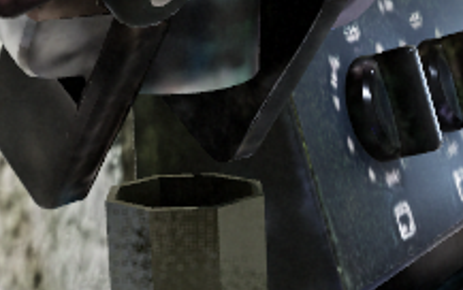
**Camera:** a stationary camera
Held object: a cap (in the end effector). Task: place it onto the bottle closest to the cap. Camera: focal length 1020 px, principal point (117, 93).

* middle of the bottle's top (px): (184, 190)
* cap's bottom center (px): (155, 66)
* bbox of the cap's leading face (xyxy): [52, 42, 258, 94]
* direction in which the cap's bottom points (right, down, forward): [0.00, 0.96, 0.28]
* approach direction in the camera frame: [0.06, 0.99, 0.13]
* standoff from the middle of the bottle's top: 20 mm
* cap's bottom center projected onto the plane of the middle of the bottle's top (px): (161, 194)

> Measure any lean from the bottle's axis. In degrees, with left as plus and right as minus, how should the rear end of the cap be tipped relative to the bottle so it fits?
+3.3°

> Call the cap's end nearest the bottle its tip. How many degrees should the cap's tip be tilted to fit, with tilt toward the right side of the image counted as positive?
3.3°

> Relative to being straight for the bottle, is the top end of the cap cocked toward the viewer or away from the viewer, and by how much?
Toward the viewer, 8.7°

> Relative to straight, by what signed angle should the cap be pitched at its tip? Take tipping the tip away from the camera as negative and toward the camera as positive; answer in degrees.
+8.7°
